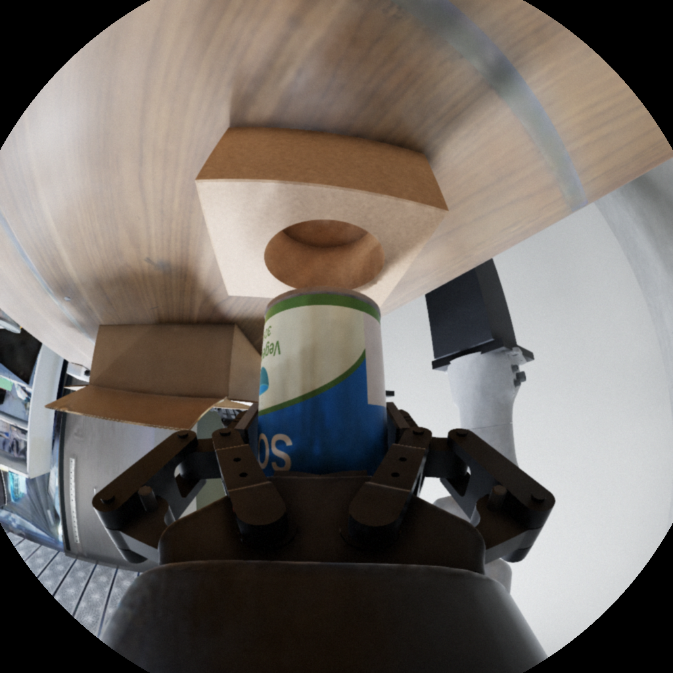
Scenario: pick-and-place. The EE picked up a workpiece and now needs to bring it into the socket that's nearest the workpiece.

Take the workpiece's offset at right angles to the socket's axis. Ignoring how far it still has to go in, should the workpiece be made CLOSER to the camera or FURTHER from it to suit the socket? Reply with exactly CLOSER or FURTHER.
CLOSER
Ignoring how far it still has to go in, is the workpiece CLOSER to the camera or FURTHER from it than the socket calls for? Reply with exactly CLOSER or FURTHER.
FURTHER
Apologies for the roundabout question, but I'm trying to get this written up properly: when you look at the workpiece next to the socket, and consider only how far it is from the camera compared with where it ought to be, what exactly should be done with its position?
Move it closer to the camera
